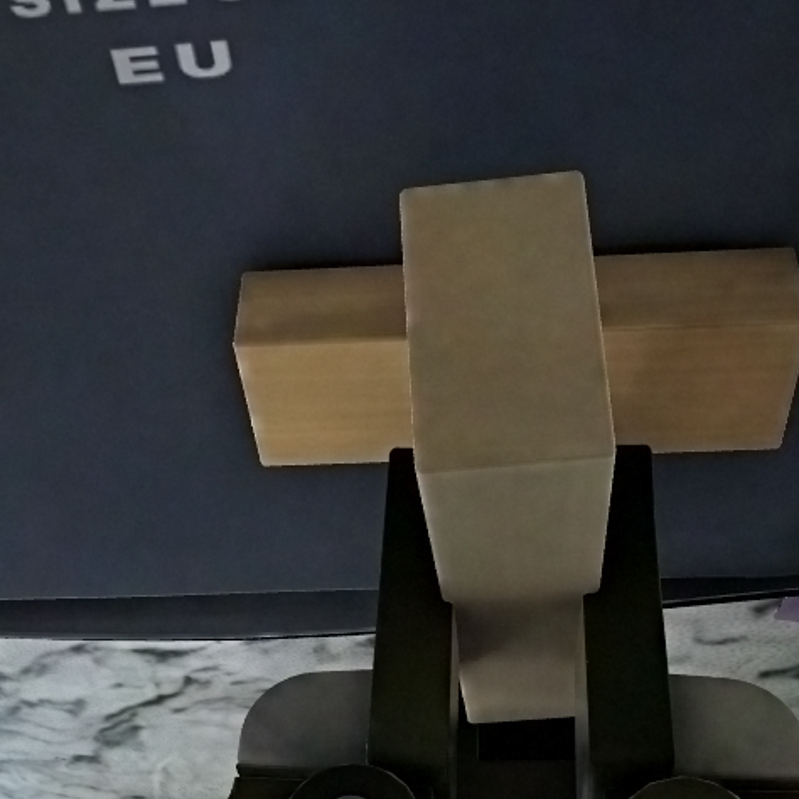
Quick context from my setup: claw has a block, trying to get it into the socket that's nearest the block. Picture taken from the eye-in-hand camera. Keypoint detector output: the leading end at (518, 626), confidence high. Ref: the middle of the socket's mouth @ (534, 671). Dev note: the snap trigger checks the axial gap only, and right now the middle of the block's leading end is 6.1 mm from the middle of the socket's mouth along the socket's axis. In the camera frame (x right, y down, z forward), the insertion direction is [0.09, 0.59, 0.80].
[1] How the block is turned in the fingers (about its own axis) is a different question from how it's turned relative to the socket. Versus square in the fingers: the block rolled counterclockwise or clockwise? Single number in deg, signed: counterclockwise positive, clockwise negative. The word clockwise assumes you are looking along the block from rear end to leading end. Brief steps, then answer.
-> Across its leading end, its midline runs from (461, 630) to (575, 621)
Square in the fingers, that would run from (461, 625) to (576, 626)
So it's rolled about 5° counterclockwise
So: 5

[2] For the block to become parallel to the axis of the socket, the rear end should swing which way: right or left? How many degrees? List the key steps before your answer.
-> Leading end at (518, 626)
50 mm back along its center line: (509, 457)
If it were straight, that would be at (513, 346)
The difference has a component of 4.3 px left
At about 10.45 px/mm, that's 4.3 / 10.45 = 0.4 mm
Its rear end leans asin(0.4 / 50) = 0° that way
So: 0°

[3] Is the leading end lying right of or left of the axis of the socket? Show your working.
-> Leading end at (518, 626), socket at (534, 671)
Gap along the axis ≈ 6.1 mm
Pushed straight in, it lands at (519, 651)
Its miss has a component of 15.1 px left
Scale that way ≈ 7.62 px/mm
Offset = 15.1 / 7.62 = 2.0 mm
So: left

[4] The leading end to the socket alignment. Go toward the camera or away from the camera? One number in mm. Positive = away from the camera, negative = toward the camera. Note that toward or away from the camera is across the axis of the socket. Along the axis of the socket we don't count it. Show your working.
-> Leading end at (518, 626), socket at (534, 671)
Gap along the axis ≈ 6.1 mm
Pushed straight in, it lands at (519, 651)
Its miss has a component of 20.0 px away from the camera
Scale that way ≈ 6.45 px/mm
Offset = 20.0 / 6.45 = 3.1 mm
So: -3.1

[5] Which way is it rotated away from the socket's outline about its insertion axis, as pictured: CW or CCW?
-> CCW

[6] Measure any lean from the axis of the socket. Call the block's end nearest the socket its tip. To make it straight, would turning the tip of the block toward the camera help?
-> Yes

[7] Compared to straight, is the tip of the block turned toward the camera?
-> No
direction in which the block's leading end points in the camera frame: [0.11, 0.36, 0.93]
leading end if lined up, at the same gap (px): (534, 646)
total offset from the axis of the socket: 3.7 mm
